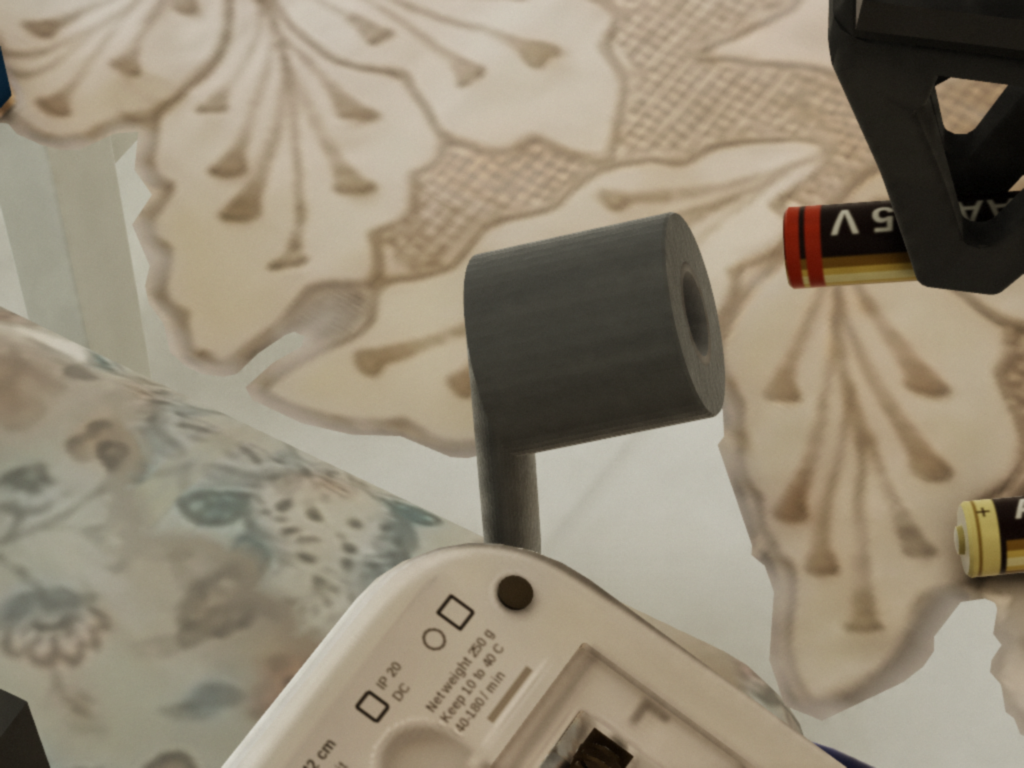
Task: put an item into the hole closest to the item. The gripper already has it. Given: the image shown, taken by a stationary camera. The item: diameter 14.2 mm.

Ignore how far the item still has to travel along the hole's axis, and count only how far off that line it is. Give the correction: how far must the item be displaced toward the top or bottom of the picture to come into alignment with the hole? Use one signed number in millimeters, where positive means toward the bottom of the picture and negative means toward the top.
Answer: +7.9 mm
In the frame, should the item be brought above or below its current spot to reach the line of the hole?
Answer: Below
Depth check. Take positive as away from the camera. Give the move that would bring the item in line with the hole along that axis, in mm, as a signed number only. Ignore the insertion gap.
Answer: +6.5
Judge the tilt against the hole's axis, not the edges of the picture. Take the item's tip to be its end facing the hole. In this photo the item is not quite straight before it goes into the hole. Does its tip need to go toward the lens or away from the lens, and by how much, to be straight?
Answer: Away from the lens, 5°
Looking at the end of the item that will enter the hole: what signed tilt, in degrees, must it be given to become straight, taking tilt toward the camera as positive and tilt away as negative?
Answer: -5°
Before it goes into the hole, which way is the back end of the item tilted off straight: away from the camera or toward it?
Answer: The back end is tilted 5° away from the camera.
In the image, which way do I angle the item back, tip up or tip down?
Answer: Tip down
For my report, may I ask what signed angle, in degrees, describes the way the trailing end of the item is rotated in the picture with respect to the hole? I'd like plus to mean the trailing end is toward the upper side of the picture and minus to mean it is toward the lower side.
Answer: -8°
